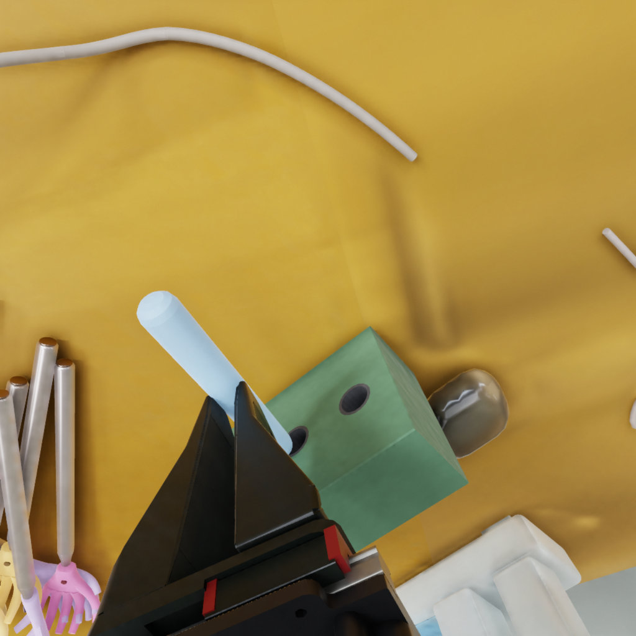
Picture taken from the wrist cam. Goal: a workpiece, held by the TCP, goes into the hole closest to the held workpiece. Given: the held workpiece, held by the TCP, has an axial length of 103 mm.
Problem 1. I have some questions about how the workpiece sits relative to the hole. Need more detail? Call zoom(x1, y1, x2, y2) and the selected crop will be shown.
zoom(240, 400, 340, 500)
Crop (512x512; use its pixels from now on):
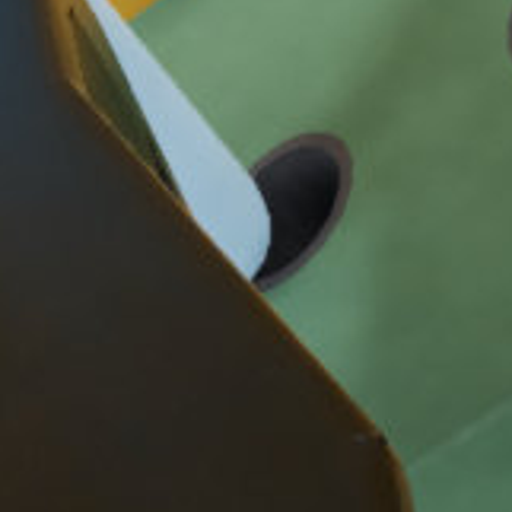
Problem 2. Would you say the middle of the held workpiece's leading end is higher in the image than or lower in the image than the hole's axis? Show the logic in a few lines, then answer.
Leading end at (210, 248), hole at (279, 212)
Gap along the axis ≈ 5.4 mm
Pushed straight in, it lands at (249, 279)
Its miss has a component of 71.1 px down in the image
Scale that way ≈ 11.36 px/mm
Offset = 71.1 / 11.36 = 6.3 mm
Answer: lower
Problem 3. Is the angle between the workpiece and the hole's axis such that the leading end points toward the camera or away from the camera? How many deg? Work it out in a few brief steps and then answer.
If it were straight, the workpiece would be seen about 56° from end-on
It's seen about 35° from end-on
Its back end leans 56 - 35 = 21° toward the camera, so its leading end points away from the camera
Answer: away, 21°
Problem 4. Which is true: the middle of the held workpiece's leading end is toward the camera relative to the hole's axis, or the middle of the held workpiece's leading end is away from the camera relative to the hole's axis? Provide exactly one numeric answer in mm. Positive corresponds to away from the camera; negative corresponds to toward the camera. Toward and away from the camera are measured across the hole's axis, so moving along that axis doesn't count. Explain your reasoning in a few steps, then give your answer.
Leading end at (210, 248), hole at (279, 212)
Gap along the axis ≈ 5.4 mm
Pushed straight in, it lands at (249, 279)
Its miss has a component of 16.6 px toward the camera
Scale that way ≈ 6.33 px/mm
Offset = 16.6 / 6.33 = 2.6 mm
Answer: -2.6
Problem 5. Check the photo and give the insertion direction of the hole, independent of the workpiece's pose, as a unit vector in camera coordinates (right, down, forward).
[0.63, 0.63, 0.45]
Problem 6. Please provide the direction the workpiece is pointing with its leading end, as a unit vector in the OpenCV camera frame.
[0.33, 0.63, 0.71]
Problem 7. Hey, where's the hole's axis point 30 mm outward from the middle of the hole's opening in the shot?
(53, 31)
